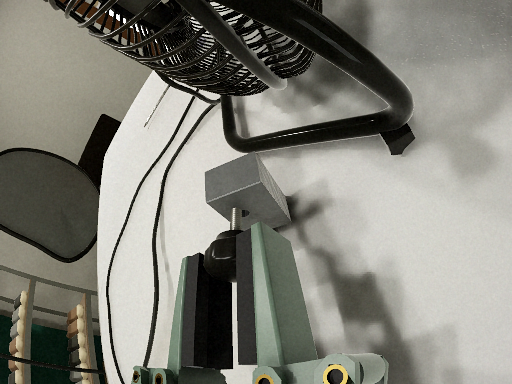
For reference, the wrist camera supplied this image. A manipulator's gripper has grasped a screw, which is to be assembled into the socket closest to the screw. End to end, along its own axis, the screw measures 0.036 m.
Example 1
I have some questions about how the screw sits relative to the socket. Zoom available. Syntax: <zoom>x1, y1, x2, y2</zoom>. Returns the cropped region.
<zoom>190, 200, 290, 300</zoom>
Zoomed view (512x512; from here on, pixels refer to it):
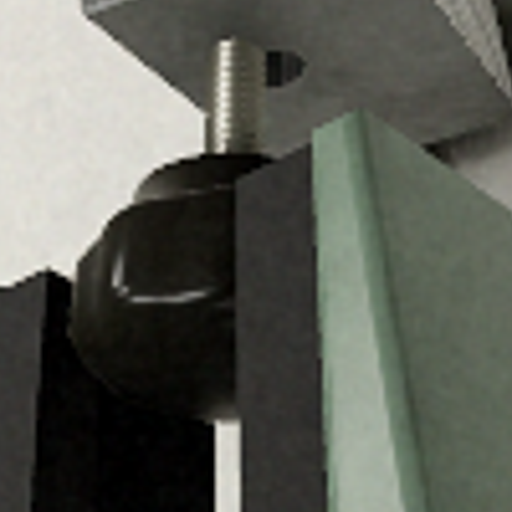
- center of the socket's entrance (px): [268, 70]
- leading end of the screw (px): [235, 58]
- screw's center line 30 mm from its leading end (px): [230, 334]
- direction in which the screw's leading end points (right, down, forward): [-0.03, -0.73, 0.68]
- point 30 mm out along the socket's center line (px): [307, 349]
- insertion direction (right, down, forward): [-0.14, -0.81, 0.56]
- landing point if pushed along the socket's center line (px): [234, 43]

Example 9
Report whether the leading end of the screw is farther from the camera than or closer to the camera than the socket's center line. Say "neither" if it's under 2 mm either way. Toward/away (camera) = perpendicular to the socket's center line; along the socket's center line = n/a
closer

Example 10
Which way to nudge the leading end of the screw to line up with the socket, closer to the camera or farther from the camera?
farther

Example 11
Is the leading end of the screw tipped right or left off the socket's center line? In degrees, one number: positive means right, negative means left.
+6.4

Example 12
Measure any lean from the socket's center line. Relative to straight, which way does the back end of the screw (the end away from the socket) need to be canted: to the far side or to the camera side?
Far side

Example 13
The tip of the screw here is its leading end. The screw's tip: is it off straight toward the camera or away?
Away, by 8.4°.
